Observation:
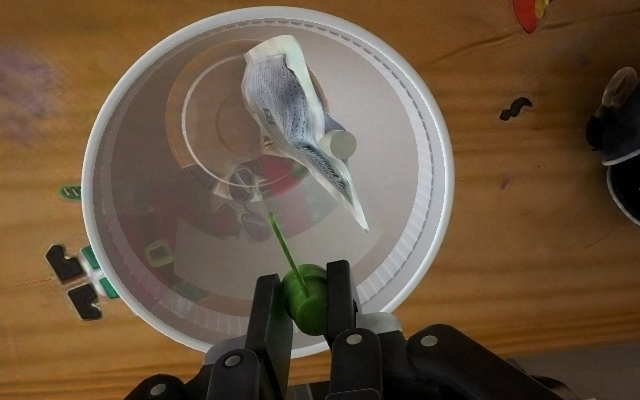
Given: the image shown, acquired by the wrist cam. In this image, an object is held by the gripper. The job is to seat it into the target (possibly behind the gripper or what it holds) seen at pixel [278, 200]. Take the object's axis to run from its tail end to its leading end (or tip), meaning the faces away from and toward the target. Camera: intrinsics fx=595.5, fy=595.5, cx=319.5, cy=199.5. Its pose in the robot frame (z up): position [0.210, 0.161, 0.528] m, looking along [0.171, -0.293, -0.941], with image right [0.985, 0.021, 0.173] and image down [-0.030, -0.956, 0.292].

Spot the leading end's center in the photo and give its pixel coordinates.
(307, 289)
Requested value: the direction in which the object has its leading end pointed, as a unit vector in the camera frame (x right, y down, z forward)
[-0.16, -0.27, 0.95]
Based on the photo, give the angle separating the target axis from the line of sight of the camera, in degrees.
18
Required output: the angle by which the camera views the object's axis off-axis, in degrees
26
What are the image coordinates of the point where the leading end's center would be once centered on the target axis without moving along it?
(279, 203)
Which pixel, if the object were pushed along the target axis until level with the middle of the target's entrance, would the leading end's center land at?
(305, 285)
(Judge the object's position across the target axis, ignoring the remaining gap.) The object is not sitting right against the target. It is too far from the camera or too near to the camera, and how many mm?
Too far from the camera, by 31.1 mm.
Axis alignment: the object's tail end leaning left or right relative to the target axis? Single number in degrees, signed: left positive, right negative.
0
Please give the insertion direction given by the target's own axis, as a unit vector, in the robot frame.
[0.00, 0.00, -1.00]
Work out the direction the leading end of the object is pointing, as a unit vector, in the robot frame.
[0.01, -0.02, -1.00]
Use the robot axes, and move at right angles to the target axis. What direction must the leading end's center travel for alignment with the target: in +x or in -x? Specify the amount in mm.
9.2 mm -x
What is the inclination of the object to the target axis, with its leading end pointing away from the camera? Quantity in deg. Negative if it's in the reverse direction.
1
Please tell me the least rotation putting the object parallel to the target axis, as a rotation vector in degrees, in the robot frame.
[1, 1, 0]
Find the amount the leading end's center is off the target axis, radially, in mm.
31.2
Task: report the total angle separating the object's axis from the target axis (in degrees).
1
